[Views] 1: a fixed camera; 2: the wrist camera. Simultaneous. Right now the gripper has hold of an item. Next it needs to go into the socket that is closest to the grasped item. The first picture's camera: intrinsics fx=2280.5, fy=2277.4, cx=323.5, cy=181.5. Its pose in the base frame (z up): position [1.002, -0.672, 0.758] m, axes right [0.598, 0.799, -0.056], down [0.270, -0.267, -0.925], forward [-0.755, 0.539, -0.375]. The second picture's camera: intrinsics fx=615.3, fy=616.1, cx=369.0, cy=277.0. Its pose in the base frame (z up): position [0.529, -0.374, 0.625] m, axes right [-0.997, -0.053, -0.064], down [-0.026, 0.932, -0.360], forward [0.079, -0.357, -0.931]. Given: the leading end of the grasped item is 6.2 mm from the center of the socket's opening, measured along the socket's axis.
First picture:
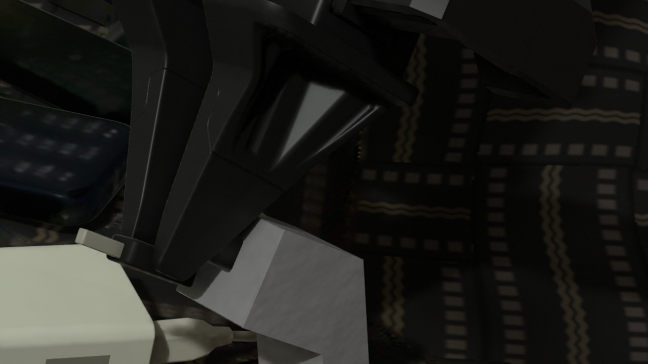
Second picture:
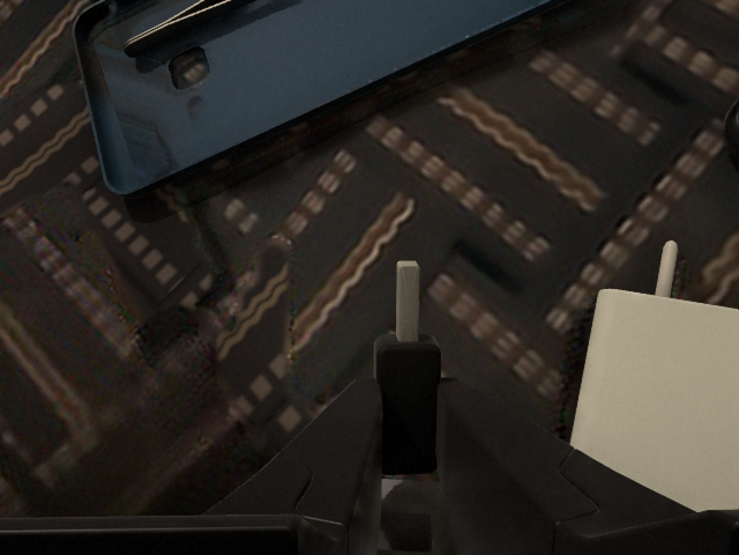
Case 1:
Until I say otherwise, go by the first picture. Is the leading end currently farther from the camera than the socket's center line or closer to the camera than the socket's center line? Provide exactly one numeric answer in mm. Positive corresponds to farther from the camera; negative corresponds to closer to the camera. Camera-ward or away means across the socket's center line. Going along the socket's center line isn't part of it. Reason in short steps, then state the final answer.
The first picture: leading end at (186, 273), socket at (222, 248)
The second picture: leading end at (405, 466), socket at (390, 530)
Let g be the gap along the axis, d the offset away from the first picture's camera, and s the offset downward in the first picture
s ≈ 9.6 mm
In the first picture it looks 6.6 mm out along the axis: 0.77 g + 0.63 d - 0.01 s = 6.6
In the second picture it looks 2.5 mm across the axis (right is positive): 1.0 d - 0.05 s = 2.5
Solving: g = 6.3 mm, d = 3.0 mm
So: 3.0
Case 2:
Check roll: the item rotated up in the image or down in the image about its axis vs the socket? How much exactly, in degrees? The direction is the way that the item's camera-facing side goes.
8° up
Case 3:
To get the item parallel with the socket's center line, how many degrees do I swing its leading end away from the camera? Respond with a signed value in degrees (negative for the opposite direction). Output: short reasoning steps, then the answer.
If it were straight, the item would be seen about 51° from end-on
It's seen about 51° from end-on
Its tail end leans 51 - 51 = 0°
So: 0
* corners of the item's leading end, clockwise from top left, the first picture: (178, 257), (203, 264), (194, 289), (169, 282)
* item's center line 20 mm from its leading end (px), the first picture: (130, 252)
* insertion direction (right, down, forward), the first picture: [0.70, 0.29, 0.66]
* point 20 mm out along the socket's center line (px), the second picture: (392, 417)
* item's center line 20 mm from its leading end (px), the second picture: (407, 360)
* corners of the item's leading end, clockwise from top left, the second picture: (373, 457), (432, 455), (438, 476), (376, 478)
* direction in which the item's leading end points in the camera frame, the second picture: [0.00, 0.97, 0.23]
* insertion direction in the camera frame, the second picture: [-0.01, 0.98, 0.21]
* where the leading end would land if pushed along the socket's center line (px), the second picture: (404, 497)
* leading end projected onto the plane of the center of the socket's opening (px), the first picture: (203, 279)
